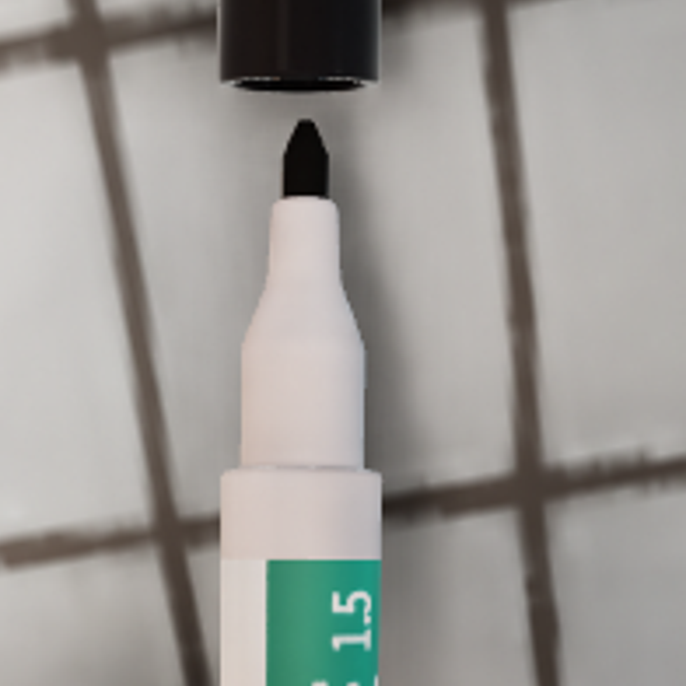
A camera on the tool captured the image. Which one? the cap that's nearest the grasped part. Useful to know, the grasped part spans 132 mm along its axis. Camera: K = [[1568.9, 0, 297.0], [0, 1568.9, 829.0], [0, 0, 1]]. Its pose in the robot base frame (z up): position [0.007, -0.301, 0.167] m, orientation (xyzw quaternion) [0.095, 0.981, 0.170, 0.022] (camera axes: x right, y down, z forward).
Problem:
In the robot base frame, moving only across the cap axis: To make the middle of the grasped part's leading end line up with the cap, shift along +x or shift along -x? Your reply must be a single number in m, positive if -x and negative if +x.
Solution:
-0.001
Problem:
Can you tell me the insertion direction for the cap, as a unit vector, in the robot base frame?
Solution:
[-0.20, -0.98, 0.00]
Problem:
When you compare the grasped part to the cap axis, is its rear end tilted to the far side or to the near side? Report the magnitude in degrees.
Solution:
10 degrees to the near side
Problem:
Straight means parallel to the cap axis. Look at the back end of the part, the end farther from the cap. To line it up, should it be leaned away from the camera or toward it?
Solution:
Away
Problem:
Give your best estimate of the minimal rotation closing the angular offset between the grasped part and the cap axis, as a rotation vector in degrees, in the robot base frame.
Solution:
[-10, 2, 0]
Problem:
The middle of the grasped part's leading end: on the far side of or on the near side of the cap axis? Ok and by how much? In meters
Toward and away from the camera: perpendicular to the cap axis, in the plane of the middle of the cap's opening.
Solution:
Can't tell exactly from this view: probably between 0.010 m to the near side and 0.003 m to the far side. I'd look again from closer, or from another side.
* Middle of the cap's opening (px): (299, 85)
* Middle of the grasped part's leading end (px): (305, 122)
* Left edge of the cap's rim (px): (234, 85)
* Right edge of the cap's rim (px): (364, 85)
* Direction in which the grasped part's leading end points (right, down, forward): [0.01, -0.99, -0.17]
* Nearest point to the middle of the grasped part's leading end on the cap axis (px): (299, 124)
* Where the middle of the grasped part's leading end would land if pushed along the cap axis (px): (305, 82)
